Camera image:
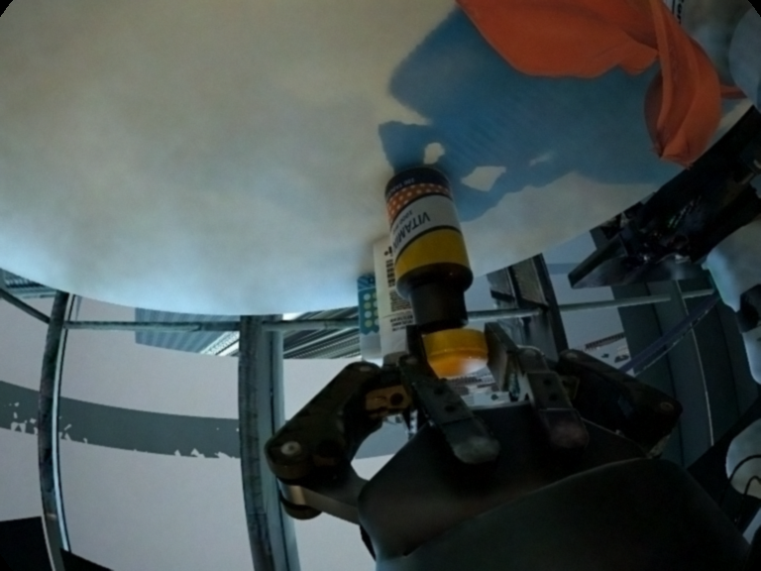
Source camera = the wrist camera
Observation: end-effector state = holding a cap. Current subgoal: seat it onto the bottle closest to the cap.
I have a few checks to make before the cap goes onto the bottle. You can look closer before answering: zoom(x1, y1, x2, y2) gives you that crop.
zoom(390, 290, 520, 420)
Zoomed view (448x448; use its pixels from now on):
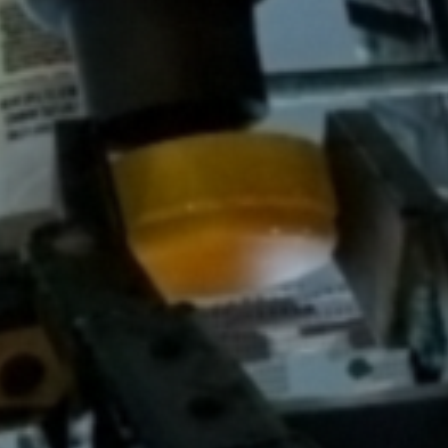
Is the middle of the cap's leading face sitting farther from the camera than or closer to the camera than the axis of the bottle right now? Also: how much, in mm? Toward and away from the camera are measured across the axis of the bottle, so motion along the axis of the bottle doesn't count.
Hard to tell from this view: probably between 7.0 mm closer and 3.0 mm farther. I'd look again from closer, or from another side.
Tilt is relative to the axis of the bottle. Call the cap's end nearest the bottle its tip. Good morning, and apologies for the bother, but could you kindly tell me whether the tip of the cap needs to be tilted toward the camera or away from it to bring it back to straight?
Toward
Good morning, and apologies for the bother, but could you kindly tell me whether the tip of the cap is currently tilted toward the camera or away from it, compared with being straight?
Away
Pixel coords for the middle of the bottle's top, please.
x=177, y=128
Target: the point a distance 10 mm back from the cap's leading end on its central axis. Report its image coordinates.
x=212, y=239
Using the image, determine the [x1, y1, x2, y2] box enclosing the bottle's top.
[83, 98, 269, 153]
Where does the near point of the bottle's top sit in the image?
x=172, y=102
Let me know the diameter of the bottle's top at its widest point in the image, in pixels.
189
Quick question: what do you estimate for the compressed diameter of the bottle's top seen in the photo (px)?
47
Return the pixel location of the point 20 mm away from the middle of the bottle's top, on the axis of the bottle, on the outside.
x=193, y=245
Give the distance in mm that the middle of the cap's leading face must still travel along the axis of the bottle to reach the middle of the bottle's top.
10.5 mm
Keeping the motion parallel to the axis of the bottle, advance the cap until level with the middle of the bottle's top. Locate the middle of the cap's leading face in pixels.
x=195, y=116
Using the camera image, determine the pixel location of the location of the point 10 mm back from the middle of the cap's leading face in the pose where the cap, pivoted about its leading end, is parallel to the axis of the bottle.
x=213, y=240
